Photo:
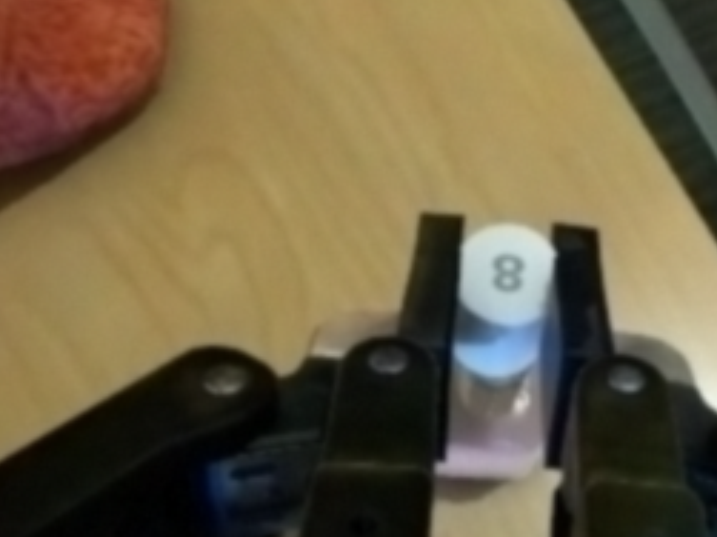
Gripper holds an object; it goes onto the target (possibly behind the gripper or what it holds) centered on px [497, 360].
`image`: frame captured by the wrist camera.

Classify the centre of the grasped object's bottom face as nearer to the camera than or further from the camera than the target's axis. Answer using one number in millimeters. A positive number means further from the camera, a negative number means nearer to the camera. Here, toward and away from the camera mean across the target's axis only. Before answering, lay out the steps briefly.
Bottom at [496, 330], target at [497, 360]
Gap along the axis ≈ 12.6 mm
Pushed straight on, it lands at [491, 349]
Its miss has a component of 9.4 px further from the camera
Scale that way ≈ 4.95 px/mm
Offset = 9.4 / 4.95 = 1.9 mm
Answer: 1.9

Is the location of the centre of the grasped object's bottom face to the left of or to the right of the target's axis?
left

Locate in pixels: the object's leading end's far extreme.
[507, 285]

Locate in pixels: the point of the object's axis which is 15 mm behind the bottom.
[502, 301]

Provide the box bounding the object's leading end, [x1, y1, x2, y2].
[446, 284, 544, 377]

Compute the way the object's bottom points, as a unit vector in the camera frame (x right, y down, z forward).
[-0.10, 0.33, 0.94]
